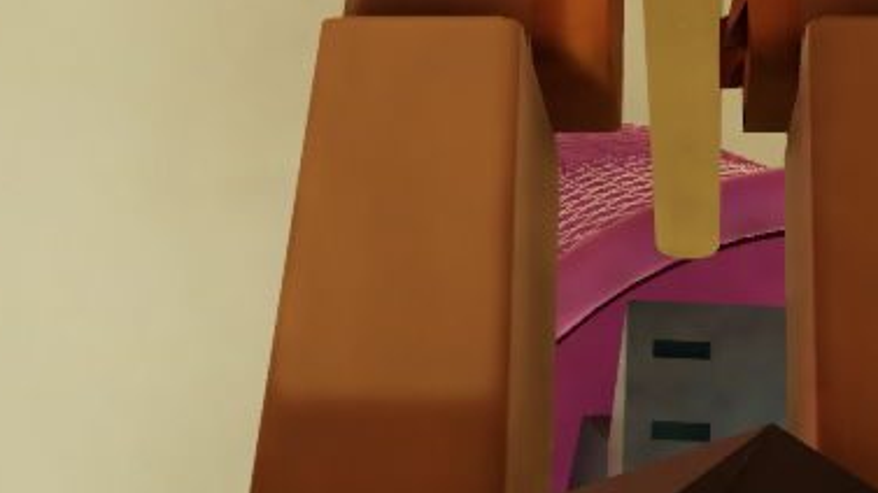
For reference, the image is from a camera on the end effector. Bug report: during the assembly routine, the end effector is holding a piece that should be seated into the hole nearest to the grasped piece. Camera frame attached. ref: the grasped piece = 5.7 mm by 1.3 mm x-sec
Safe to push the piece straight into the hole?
No. Swing the piece's back end 5 degrees right and 4 degrees away from the camera, pivoting on its leading end. Shift the piece 3 mm right. Then guide it straight in.
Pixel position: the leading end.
(688, 252)
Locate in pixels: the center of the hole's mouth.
(680, 431)
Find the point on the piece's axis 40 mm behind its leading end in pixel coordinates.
(684, 32)
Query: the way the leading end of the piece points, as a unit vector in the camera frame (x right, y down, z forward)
[0.00, 0.52, 0.86]
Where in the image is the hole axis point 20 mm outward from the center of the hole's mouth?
(696, 357)
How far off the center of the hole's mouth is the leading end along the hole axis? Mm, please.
42 mm
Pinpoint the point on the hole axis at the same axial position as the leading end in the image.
(717, 257)
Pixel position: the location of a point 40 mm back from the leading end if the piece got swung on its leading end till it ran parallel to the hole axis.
(733, 6)
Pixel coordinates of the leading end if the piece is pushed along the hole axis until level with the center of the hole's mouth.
(656, 427)
